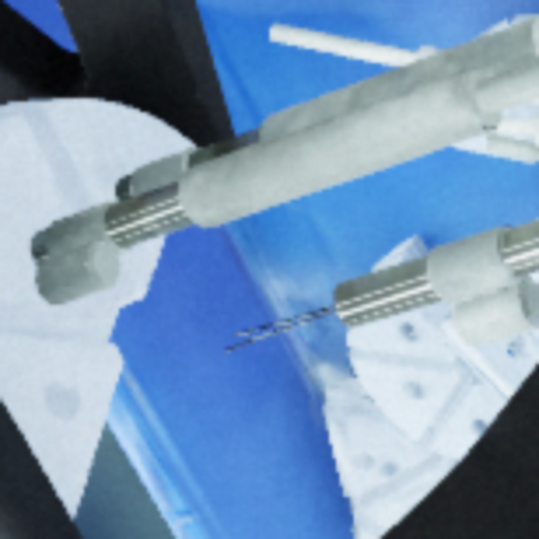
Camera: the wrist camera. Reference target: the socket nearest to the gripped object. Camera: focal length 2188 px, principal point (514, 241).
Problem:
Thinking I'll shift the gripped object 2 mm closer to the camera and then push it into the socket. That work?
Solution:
Not yet. Tilt the gripped object's back end 3.8 degrees closer to the camera, pivoting on its leading end. Then make that move, and push it straight in.
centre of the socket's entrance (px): (59, 398)
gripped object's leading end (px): (229, 342)
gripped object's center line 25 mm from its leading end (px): (517, 253)
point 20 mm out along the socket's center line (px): (255, 340)
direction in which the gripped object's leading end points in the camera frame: [-0.84, 0.26, 0.47]
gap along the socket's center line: 16 mm
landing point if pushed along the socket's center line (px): (72, 389)
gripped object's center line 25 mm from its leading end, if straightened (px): (506, 261)
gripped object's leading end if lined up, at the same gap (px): (217, 351)
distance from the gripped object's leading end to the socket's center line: 2 mm
